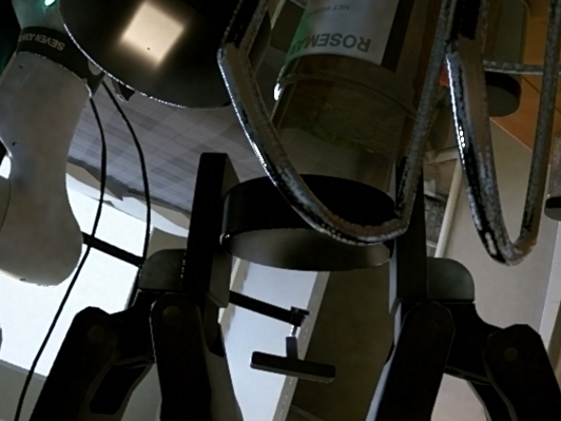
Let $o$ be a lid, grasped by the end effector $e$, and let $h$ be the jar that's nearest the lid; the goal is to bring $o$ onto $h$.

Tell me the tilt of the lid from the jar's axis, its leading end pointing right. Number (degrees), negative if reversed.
-13
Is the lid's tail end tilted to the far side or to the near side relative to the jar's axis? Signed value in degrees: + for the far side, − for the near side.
-6
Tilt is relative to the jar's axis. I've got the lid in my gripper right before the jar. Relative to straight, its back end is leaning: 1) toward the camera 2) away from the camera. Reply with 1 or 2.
1
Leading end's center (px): (310, 207)
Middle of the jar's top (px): (344, 122)
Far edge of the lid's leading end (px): (304, 231)
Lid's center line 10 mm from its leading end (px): (308, 244)
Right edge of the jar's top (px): (408, 142)
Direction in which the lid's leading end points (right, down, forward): [0.03, -0.90, 0.43]
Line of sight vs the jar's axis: 66 degrees
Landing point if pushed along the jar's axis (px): (337, 120)
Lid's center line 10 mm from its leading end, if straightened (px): (298, 243)
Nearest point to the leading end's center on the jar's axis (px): (317, 209)
